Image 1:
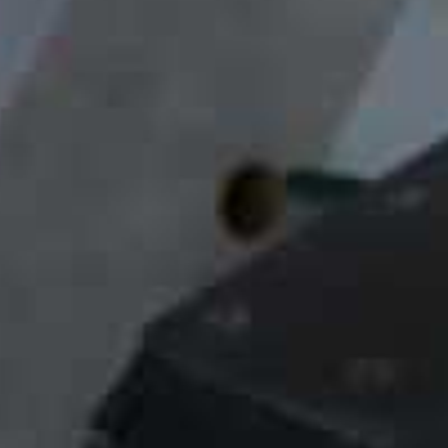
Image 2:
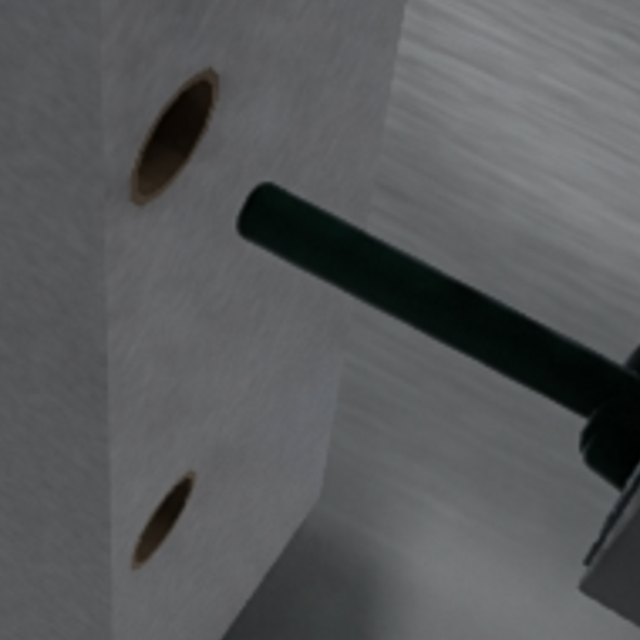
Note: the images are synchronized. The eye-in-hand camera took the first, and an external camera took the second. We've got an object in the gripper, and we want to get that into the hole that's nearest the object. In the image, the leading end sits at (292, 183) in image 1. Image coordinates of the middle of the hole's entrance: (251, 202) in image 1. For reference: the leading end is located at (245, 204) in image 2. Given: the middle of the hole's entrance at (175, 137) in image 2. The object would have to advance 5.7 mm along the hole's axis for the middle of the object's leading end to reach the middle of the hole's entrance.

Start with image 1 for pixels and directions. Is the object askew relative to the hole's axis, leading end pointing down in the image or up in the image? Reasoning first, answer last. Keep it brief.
Leading end at (292, 183)
10 mm back along its center line: (350, 197)
If it were straight, that would be at (349, 203)
The difference has a component of 6.3 px up in the image
At about 8.78 px/mm, that's 6.3 / 8.78 = 0.7 mm
Its back end leans asin(0.7 / 10) = 4° that way, so its leading end points down in the image
Answer: down
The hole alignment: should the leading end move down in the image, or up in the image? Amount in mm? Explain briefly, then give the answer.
Leading end at (292, 183), hole at (251, 202)
Gap along the axis ≈ 5.7 mm
Pushed straight in, it lands at (263, 173)
Its miss has a component of 31.1 px up in the image
Scale that way ≈ 8.1 px/mm
Offset = 31.1 / 8.1 = 3.8 mm
Answer: down, 3.8 mm
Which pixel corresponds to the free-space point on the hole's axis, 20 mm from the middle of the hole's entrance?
(363, 244)
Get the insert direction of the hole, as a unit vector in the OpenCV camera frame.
[-0.69, -0.22, 0.69]
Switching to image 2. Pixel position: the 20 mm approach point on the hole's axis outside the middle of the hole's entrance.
(426, 276)
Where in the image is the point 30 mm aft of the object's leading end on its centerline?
(622, 416)
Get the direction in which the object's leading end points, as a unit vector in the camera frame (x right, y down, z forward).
[-0.87, -0.49, 0.11]
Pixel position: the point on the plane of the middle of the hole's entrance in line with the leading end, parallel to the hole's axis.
(177, 166)
